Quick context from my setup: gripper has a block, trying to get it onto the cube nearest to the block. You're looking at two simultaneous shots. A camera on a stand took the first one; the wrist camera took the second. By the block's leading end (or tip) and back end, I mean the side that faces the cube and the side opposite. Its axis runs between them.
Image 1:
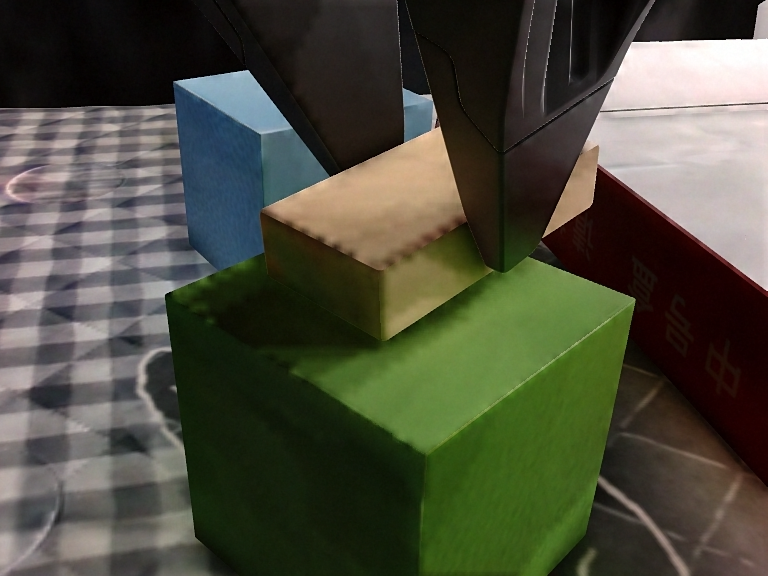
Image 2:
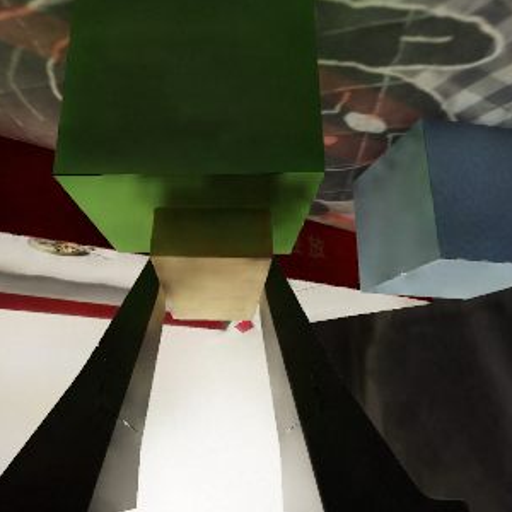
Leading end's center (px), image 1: (439, 239)
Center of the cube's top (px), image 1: (403, 294)
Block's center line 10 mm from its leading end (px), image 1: (439, 192)
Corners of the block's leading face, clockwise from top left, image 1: (265, 277), (478, 165), (594, 206), (383, 345)
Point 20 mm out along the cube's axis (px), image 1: (408, 191)
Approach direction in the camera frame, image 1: [-0.03, 0.87, 0.50]
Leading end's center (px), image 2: (213, 253)
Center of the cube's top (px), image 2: (197, 223)
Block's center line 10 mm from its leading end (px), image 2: (212, 283)
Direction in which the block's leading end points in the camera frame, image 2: [0.02, -0.93, 0.36]
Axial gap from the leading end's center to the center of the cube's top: 4.4 mm
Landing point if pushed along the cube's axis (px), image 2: (213, 240)
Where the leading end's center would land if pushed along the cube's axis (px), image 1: (437, 260)

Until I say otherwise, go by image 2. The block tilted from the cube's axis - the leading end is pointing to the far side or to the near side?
Far side

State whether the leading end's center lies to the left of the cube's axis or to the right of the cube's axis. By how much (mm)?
4.9 mm right

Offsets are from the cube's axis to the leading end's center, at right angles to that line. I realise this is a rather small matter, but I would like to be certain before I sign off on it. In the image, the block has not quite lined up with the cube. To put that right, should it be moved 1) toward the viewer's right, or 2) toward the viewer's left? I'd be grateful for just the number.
2

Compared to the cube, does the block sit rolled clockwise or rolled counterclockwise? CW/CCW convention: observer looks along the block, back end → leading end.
Clockwise

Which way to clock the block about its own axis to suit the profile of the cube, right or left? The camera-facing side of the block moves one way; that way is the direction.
Left

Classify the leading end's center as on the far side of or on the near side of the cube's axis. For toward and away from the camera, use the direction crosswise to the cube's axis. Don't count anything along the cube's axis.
Far side

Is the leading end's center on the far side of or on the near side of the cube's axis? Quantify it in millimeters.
14.3 mm to the far side

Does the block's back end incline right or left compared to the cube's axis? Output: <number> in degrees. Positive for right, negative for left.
0

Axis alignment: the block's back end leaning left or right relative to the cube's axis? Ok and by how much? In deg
0°
